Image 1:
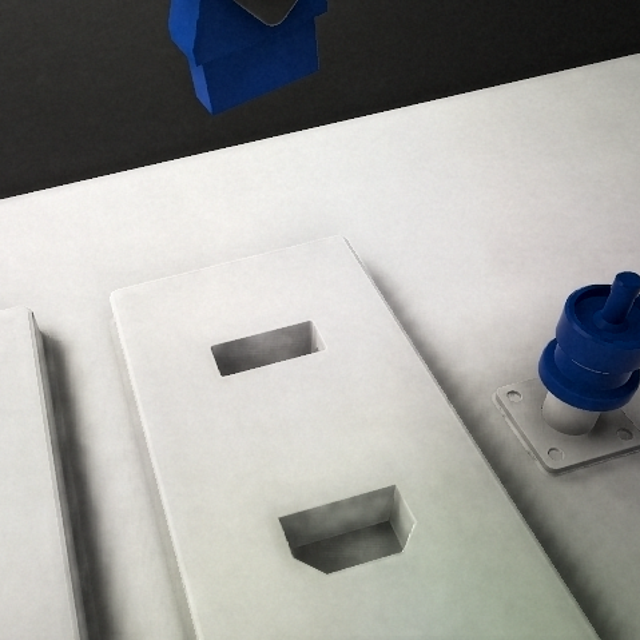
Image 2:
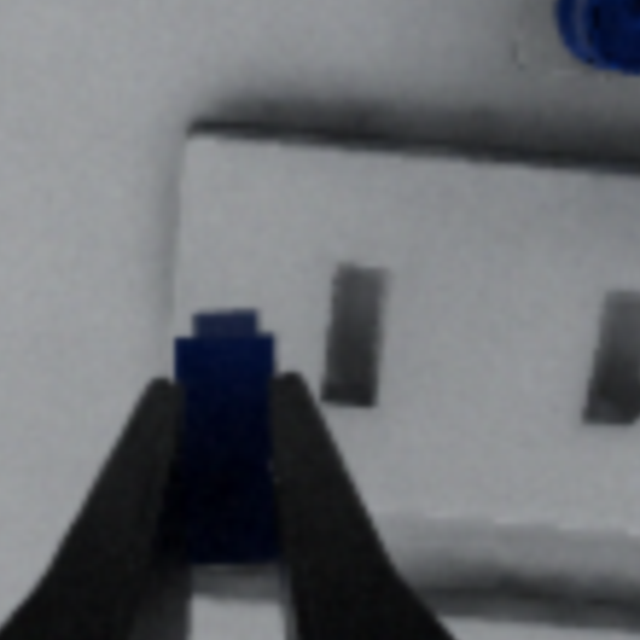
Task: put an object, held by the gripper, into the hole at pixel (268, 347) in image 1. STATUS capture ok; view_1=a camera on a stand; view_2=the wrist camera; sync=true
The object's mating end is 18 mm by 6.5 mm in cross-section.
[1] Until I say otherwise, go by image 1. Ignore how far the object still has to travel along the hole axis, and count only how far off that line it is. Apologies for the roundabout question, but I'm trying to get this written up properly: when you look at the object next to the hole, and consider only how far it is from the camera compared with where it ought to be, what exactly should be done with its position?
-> Move it closer to the camera
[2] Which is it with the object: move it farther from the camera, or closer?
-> Move it closer to the camera, 16.9 mm.
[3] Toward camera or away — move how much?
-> 16.9 mm toward the camera.
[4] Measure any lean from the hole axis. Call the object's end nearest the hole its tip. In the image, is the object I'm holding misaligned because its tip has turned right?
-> Yes
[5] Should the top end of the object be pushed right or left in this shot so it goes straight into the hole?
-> Right.
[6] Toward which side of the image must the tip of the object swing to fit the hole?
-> Left
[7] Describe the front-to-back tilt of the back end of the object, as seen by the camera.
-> Leaning toward the camera
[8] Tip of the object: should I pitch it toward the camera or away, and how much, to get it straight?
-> Toward, 3.7°
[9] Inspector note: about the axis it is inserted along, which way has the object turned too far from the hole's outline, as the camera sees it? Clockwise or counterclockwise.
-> counterclockwise
